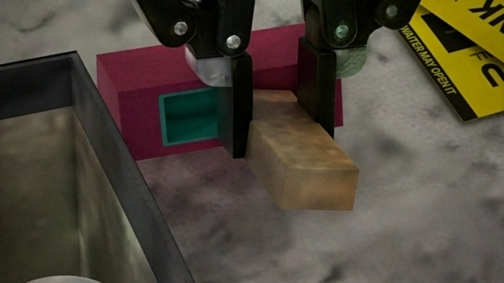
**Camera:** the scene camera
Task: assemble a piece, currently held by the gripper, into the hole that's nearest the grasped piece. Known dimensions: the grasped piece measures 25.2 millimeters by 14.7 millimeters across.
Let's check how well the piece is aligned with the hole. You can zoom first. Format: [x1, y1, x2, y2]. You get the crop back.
[70, 0, 350, 280]
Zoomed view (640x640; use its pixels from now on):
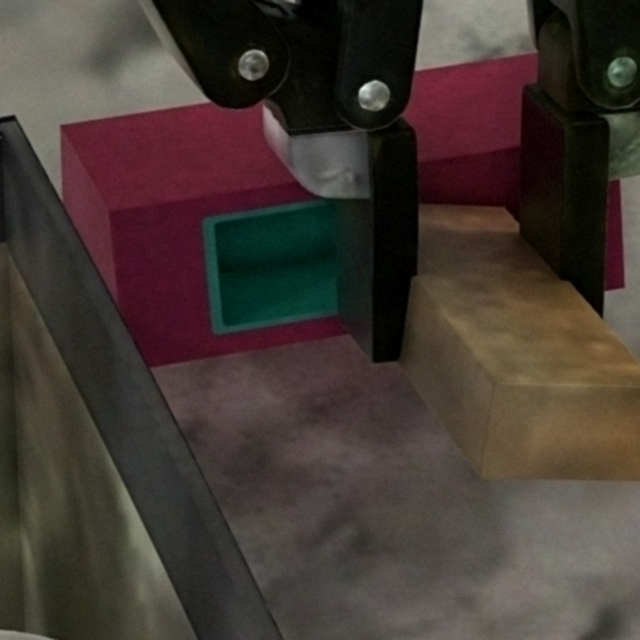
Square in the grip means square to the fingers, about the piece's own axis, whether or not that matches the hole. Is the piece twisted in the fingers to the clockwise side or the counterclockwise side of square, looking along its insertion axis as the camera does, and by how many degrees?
the clockwise side, 8 degrees
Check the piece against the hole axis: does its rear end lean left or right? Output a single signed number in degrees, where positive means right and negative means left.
0
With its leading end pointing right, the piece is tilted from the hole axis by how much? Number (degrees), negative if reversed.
0
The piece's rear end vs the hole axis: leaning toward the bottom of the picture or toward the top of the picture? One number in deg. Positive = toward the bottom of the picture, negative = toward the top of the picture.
1
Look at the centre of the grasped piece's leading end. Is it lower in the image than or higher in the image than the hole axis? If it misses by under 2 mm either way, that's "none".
none
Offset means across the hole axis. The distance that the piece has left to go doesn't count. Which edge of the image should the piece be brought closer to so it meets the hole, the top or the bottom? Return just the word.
bottom
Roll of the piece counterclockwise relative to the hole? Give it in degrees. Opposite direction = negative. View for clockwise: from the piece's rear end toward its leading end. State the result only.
-12
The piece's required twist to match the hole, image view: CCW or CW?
CCW
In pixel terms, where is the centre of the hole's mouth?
(305, 261)
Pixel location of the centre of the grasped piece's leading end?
(423, 246)
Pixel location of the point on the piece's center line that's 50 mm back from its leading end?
(517, 365)
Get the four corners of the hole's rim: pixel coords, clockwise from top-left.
(213, 222), (388, 194), (395, 298), (223, 327)
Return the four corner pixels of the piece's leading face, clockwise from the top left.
(353, 199), (505, 206), (492, 292), (341, 287)
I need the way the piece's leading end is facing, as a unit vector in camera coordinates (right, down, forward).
[-0.27, -0.37, 0.89]
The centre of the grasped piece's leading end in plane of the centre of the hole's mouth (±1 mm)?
Yes
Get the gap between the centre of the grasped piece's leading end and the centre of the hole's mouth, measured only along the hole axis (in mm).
0.5 mm
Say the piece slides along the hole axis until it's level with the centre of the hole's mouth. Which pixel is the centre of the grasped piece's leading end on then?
(422, 245)
